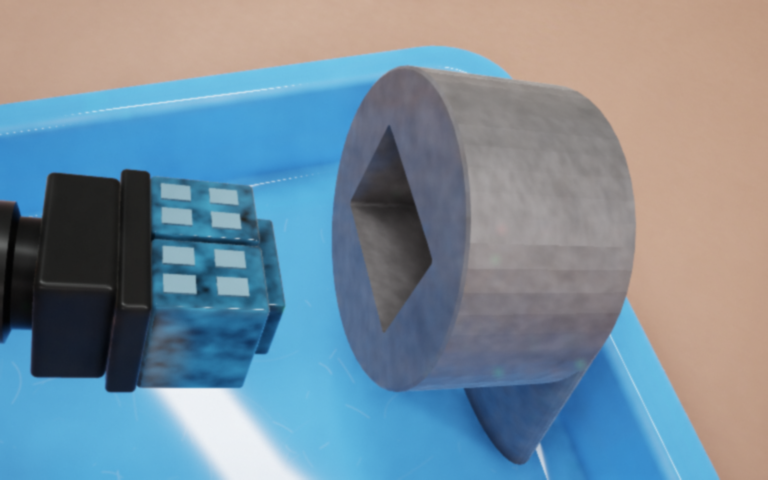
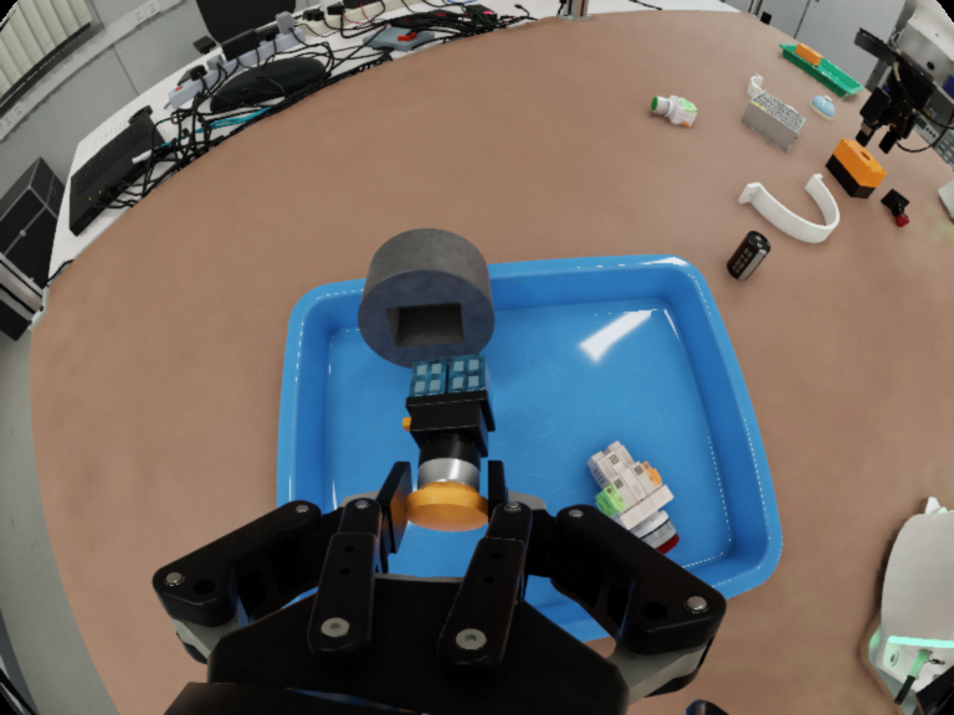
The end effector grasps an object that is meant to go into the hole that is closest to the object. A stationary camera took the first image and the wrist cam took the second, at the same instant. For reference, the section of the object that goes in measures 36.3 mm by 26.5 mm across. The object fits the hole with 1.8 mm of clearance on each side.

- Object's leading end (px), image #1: (270,286)
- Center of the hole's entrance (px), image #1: (386,228)
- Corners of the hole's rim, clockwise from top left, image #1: (389,122), (433,261), (383,334), (349,202)
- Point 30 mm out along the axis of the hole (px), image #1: (262,224)
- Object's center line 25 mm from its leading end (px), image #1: (147,279)
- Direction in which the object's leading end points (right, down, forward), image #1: [0.92, 0.08, 0.37]
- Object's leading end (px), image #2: (454,367)
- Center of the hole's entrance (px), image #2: (425,326)
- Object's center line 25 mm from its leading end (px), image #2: (452,408)
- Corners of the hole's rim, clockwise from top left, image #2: (384,308), (460,302), (464,342), (395,347)
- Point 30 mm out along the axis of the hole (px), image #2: (423,367)
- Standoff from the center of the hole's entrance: 29.9 mm
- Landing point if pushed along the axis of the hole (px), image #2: (453,326)
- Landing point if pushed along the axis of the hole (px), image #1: (399,286)
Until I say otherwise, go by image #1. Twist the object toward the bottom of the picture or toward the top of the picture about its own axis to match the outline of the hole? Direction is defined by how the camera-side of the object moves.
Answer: Down
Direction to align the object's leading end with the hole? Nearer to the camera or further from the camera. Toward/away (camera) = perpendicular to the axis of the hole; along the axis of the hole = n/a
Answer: Further
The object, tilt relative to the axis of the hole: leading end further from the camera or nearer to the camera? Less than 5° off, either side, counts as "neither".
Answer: neither
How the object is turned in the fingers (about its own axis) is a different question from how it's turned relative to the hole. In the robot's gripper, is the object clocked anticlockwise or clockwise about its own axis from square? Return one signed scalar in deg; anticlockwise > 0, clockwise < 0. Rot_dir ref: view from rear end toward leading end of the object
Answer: +9
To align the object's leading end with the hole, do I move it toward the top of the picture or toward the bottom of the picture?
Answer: Up
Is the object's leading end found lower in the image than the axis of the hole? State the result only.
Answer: Yes
